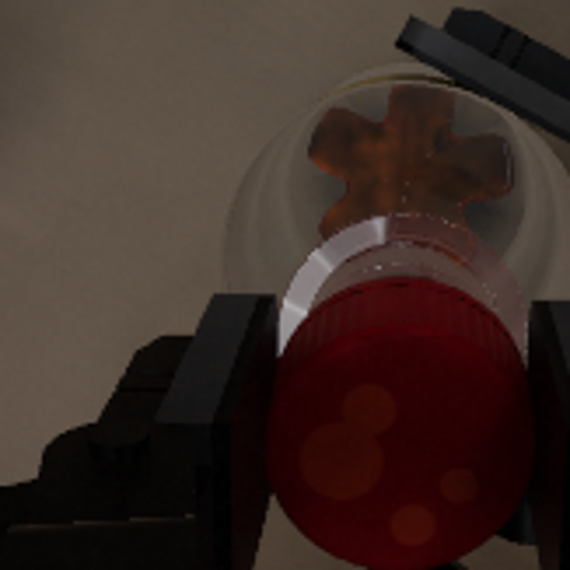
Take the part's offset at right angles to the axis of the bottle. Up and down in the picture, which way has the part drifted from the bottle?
Down
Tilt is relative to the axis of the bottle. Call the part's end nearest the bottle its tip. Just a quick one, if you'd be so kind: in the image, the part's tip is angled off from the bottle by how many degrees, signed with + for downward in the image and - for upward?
-10°
